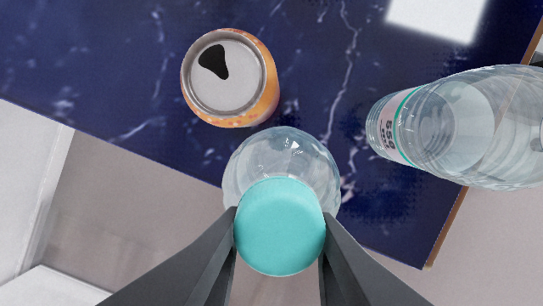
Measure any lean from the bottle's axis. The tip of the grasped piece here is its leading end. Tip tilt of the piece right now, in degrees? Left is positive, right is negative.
+2.3°
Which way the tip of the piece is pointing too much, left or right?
It points too much to the left.
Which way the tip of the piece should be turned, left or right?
It should be turned to the right.
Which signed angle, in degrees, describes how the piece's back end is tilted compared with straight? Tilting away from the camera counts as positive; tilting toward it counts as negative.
+6.4°
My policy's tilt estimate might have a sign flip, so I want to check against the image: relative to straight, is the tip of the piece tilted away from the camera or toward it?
The tip is tilted toward the camera.
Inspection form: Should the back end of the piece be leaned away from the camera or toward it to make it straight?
The back end should be leaned 6.4° toward the camera.
